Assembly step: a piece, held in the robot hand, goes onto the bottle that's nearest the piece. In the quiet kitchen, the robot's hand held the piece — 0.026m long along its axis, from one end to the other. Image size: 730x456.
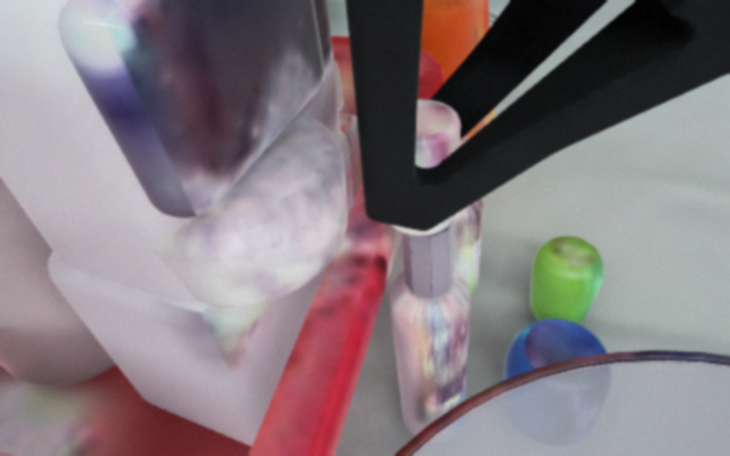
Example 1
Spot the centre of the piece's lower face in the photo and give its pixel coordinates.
(419, 212)
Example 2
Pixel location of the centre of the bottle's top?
(427, 218)
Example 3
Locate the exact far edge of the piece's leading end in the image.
(418, 190)
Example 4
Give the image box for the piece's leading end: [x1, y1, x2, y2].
[384, 190, 455, 237]
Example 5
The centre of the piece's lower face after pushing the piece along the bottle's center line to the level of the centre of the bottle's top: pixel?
(420, 220)
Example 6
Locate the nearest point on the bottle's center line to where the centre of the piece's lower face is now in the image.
(426, 210)
